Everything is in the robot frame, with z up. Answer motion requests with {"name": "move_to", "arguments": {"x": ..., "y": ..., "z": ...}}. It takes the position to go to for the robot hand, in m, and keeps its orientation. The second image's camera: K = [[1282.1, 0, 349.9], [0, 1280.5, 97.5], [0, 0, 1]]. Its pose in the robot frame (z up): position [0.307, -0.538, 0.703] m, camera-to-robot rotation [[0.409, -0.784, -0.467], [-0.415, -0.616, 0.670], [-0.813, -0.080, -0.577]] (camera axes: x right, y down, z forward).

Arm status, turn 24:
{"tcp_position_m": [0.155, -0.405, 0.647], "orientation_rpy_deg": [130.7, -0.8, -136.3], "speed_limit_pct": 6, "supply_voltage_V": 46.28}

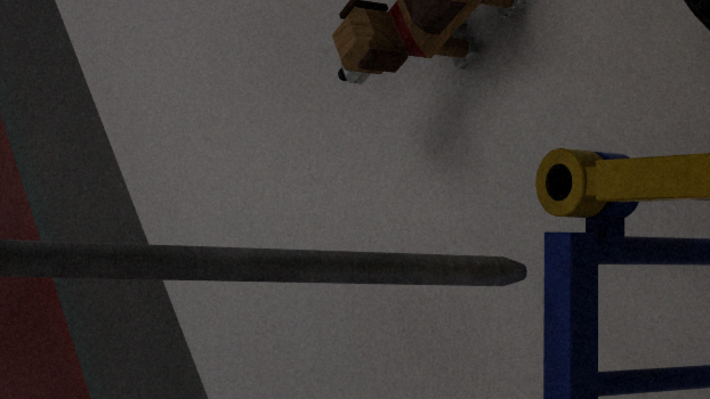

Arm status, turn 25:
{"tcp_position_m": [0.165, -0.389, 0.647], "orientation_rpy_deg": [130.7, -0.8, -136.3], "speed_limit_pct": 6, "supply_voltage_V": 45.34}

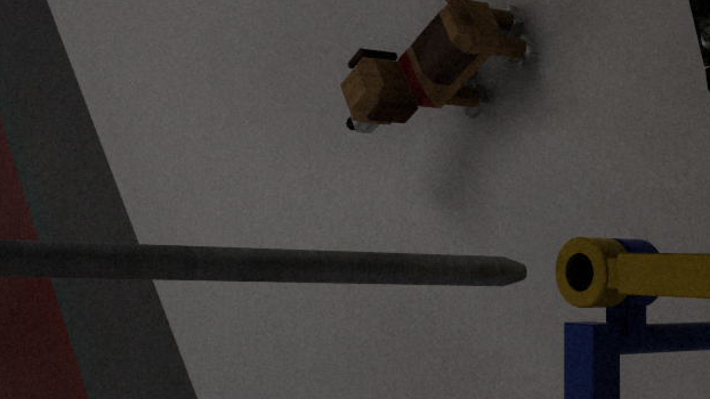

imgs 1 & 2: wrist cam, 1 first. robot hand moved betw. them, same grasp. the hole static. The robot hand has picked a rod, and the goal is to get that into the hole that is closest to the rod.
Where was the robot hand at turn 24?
[0.155, -0.405, 0.647]
